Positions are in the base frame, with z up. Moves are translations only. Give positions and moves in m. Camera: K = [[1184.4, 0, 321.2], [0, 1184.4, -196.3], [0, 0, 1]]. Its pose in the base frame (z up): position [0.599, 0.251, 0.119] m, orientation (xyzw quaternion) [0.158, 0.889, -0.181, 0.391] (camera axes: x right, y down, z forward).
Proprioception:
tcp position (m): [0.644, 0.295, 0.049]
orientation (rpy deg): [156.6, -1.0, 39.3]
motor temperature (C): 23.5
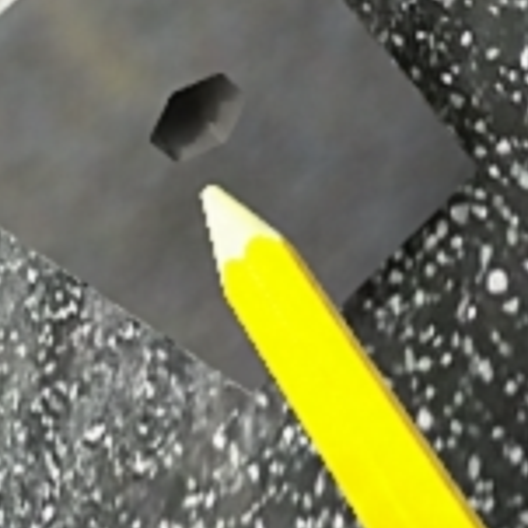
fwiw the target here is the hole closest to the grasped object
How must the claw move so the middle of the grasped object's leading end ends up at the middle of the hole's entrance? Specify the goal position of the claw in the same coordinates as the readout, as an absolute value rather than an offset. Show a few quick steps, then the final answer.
Now at [0.644, 0.295, 0.049]
Move by [0.001, -0.007, 0.000]
x: 0.644 + 0.001 = 0.645
y: 0.295 - 0.007 = 0.288
z: 0.049 + 0.000 = 0.049
Answer: [0.645, 0.288, 0.049]
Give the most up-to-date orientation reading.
[156.6, -1.0, 39.3]
